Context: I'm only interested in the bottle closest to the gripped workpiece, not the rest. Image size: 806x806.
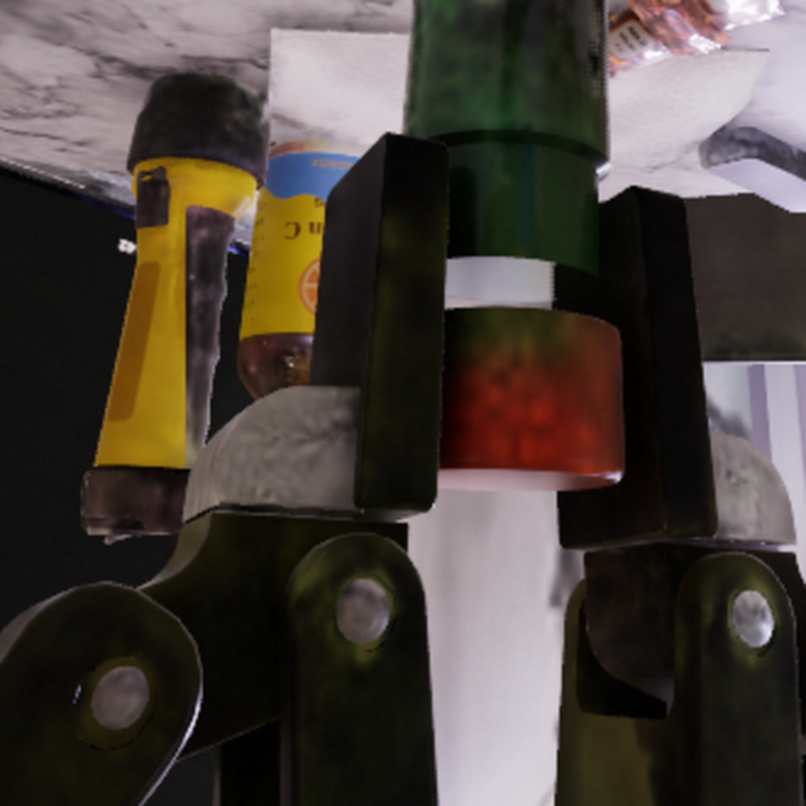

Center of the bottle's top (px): (501, 282)
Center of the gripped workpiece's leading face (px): (503, 332)
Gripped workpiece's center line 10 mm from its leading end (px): (502, 427)
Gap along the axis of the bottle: 6.0 mm
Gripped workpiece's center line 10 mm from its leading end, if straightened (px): (500, 428)

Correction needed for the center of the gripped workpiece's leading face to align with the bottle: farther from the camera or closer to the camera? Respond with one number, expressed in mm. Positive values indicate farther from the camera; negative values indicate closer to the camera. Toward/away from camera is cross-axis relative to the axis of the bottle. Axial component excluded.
1.6

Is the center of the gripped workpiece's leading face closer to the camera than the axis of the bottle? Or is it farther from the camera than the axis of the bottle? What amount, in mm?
1.6 mm closer

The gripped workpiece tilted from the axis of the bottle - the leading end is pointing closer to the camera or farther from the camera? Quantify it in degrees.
2° farther

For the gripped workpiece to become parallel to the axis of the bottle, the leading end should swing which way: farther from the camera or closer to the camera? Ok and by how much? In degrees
2° closer
